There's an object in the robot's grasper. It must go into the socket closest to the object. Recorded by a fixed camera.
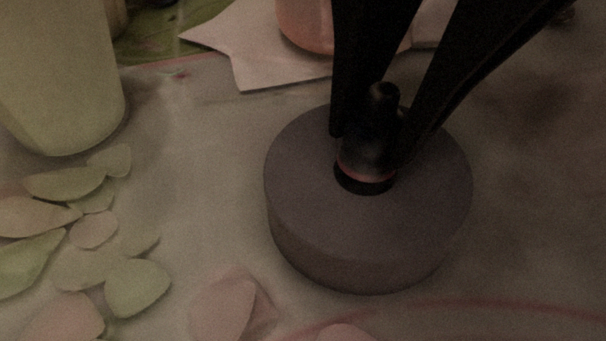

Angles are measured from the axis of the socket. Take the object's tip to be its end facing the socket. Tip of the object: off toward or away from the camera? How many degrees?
Toward, 10°
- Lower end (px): [366, 163]
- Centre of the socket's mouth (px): [365, 170]
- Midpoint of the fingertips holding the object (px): [367, 150]
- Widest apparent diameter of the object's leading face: 60 px
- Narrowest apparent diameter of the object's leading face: 38 px
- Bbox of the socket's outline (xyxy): [333, 146, 397, 196]
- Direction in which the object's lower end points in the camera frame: [-0.05, 0.72, 0.69]
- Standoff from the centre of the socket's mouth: 3.6 mm
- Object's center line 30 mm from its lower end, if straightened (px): [375, 101]
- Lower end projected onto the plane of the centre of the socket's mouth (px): [365, 169]
